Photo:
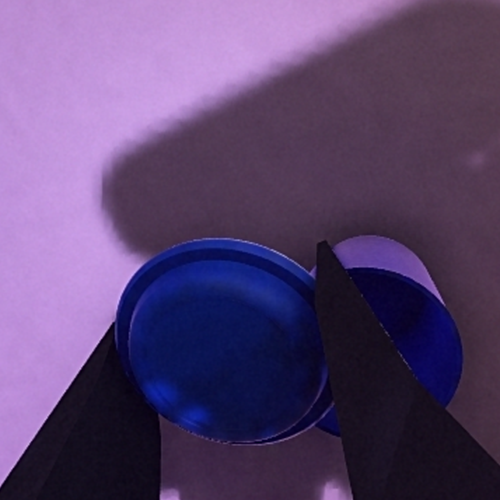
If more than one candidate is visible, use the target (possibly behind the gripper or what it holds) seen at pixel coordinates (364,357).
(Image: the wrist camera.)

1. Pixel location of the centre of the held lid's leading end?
[230, 342]
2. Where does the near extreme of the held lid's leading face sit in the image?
[255, 240]
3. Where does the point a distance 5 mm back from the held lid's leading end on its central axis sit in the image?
[223, 359]
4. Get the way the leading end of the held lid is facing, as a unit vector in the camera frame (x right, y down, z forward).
[0.24, -0.43, 0.87]
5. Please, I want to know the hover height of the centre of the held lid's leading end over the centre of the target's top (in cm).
0.61
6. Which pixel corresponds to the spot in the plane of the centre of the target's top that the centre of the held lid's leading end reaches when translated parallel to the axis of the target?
[237, 329]
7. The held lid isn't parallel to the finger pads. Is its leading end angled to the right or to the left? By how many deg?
1.4° right
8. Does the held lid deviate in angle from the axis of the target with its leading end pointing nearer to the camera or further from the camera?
Nearer
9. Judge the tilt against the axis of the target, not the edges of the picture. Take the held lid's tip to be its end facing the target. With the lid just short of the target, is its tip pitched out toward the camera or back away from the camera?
Out toward the camera
